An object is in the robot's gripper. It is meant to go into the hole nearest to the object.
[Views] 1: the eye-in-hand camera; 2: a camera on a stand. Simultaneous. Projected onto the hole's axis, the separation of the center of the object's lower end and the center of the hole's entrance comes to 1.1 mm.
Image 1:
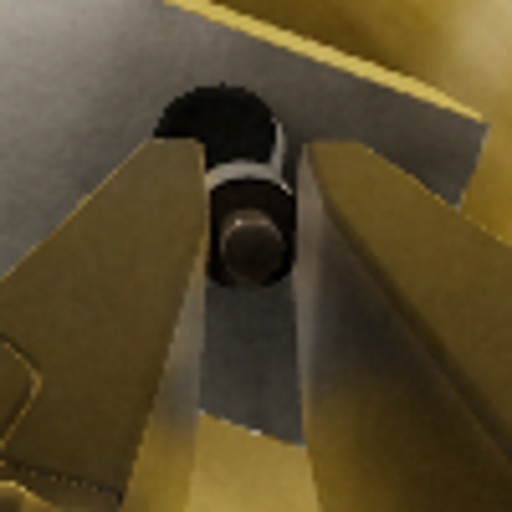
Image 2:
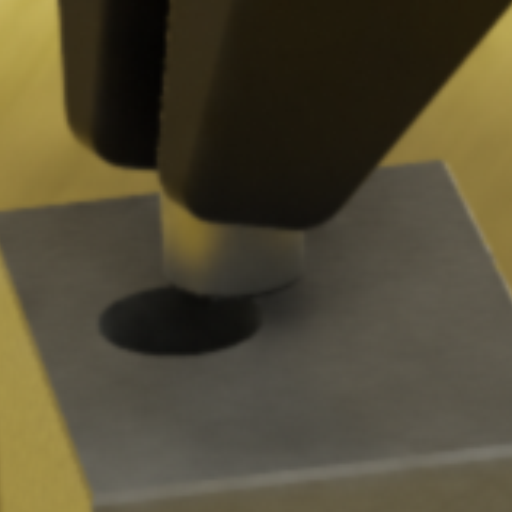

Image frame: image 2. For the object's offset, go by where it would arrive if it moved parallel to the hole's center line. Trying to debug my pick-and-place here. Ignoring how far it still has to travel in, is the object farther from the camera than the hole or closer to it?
Farther

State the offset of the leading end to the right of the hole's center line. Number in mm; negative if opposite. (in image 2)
3

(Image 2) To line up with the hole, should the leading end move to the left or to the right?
left
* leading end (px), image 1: (240, 215)
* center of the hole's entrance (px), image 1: (218, 149)
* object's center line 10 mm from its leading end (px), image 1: (250, 243)
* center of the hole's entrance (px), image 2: (180, 320)
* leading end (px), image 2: (234, 274)
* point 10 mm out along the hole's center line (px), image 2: (172, 170)
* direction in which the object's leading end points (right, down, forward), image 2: [0.05, 0.95, 0.32]
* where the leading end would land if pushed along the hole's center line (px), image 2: (235, 290)
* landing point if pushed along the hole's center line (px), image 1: (240, 213)

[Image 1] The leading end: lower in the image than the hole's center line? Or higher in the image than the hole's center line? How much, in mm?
lower, 5 mm

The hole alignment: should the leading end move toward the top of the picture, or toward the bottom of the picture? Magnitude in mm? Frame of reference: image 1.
up, 5 mm

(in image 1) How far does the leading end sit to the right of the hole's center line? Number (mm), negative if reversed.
2
